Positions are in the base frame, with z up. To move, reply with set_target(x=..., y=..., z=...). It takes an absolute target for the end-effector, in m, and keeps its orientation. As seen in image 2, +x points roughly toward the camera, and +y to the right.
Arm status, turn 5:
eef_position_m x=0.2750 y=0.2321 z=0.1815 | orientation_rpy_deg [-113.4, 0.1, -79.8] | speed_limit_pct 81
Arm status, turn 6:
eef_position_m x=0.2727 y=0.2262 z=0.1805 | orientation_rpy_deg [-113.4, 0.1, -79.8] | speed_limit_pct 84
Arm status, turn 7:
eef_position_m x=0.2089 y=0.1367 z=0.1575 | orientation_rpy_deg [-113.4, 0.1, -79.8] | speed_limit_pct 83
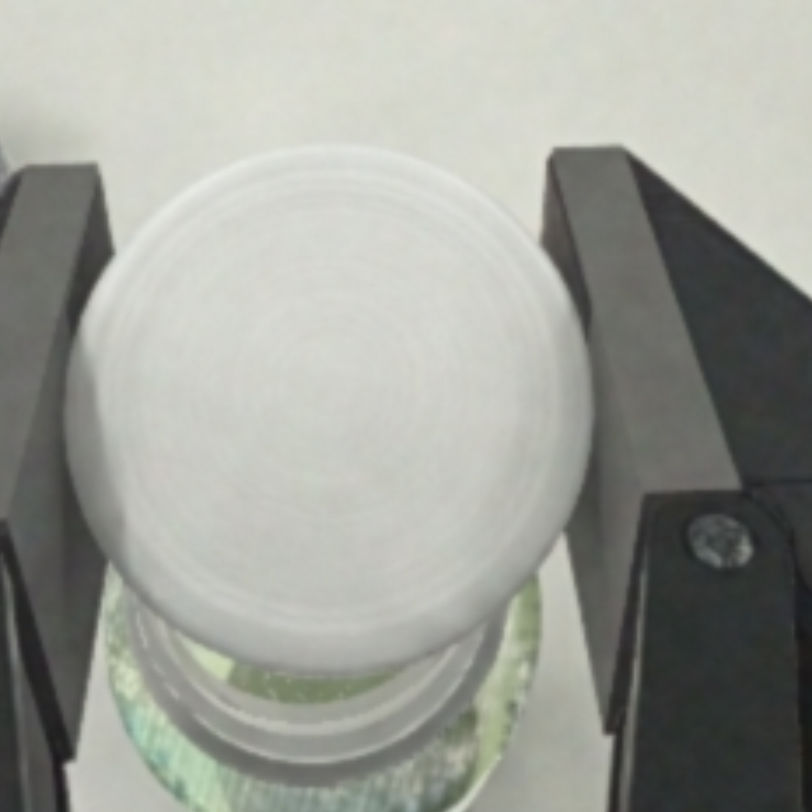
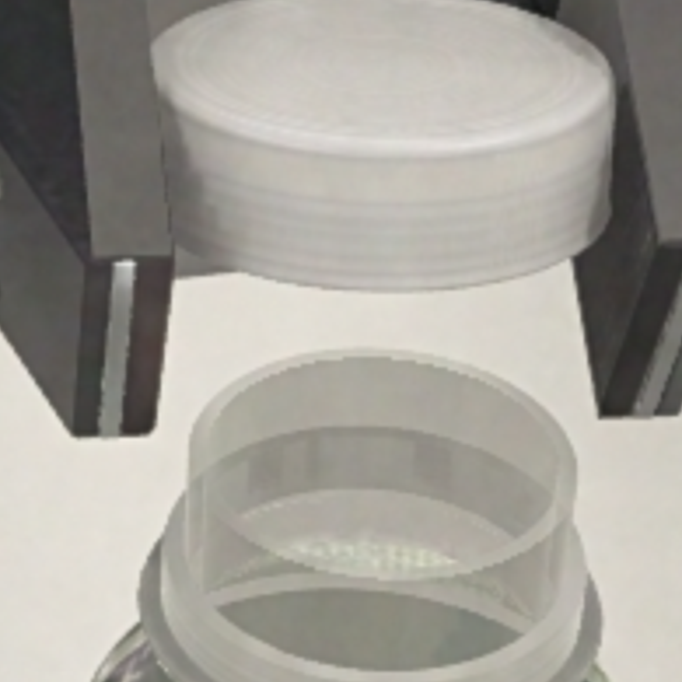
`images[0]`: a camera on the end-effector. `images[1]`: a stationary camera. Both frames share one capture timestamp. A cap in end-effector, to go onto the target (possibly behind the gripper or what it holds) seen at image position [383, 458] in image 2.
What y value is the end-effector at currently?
0.1367 m
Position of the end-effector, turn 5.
x=0.2750 y=0.2321 z=0.1815
